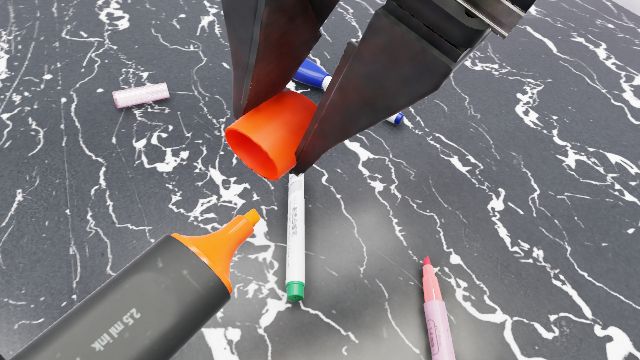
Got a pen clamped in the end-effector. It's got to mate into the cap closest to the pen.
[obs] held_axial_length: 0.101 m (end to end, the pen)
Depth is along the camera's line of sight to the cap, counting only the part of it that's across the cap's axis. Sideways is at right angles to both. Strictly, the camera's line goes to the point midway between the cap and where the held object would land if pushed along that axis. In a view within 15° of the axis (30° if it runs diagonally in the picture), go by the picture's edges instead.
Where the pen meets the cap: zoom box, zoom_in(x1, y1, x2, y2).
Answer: zoom_in(180, 80, 380, 280)
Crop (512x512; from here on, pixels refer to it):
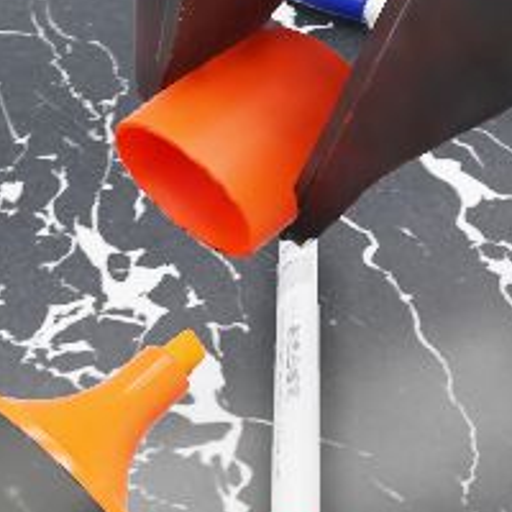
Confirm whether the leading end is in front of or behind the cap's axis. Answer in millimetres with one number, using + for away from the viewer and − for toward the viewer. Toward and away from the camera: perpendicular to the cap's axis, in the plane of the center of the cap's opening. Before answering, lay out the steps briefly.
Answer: Leading end at (200, 338), cap at (182, 190)
Gap along the axis ≈ 14.1 mm
Pushed straight in, it lands at (269, 275)
Its miss has a component of 10.7 px toward the viewer
Scale that way ≈ 3.57 px/mm
Offset = 10.7 / 3.57 = 3.0 mm
Answer: -3.0
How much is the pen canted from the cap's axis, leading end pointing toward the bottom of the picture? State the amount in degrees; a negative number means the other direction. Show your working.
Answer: Leading end at (200, 338)
20 mm back along its center line: (89, 438)
If it were straight, that would be at (87, 441)
The difference has a component of 1.7 px toward the top of the picture
At about 8.32 px/mm, that's 1.7 / 8.32 = 0.2 mm
Its rear end leans asin(0.2 / 20) = 1° that way, so its leading end points toward the bottom of the picture
Answer: 1
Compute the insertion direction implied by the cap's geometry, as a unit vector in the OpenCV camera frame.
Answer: [0.59, -0.57, 0.56]
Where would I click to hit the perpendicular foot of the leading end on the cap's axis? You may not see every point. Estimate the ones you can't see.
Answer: (109, 248)
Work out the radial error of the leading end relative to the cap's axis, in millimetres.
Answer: 17.1 mm
